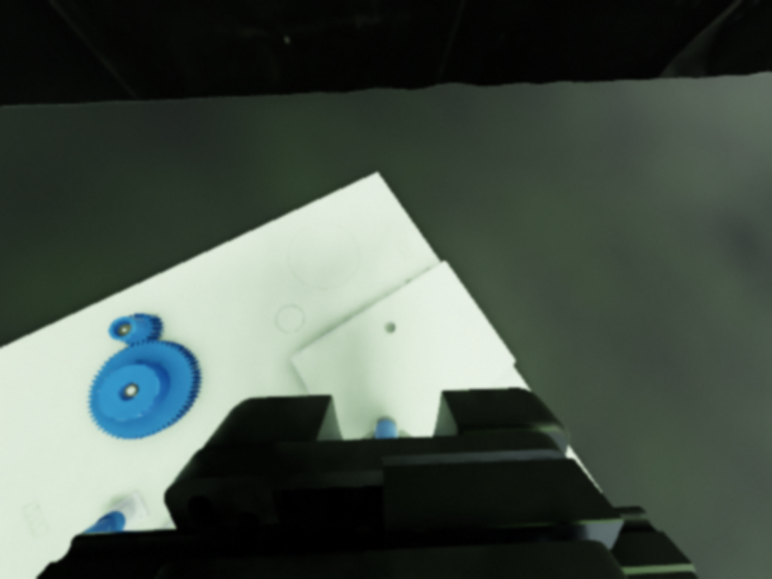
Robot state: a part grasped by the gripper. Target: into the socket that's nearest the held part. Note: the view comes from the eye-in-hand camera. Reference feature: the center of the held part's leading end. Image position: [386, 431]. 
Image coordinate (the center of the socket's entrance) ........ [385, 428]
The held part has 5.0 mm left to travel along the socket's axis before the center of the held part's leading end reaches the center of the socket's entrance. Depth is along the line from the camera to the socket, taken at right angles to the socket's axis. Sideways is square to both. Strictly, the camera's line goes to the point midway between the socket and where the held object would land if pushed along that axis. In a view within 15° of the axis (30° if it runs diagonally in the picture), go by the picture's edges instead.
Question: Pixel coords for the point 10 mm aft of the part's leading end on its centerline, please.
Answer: [386, 437]

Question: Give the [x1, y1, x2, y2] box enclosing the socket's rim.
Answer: [374, 415, 397, 441]

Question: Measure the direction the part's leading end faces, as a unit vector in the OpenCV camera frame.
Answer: [-0.01, 0.22, 0.98]

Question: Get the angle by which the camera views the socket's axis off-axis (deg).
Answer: 19.6°

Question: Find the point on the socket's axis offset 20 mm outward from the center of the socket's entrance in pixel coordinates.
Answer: [390, 439]

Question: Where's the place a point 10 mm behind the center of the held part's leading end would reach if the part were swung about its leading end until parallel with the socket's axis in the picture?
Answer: [388, 437]

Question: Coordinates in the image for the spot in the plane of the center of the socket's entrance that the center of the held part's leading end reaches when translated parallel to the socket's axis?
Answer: [385, 429]

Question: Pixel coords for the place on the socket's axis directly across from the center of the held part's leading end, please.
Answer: [386, 430]

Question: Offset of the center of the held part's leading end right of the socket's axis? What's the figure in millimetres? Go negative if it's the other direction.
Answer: -0.7
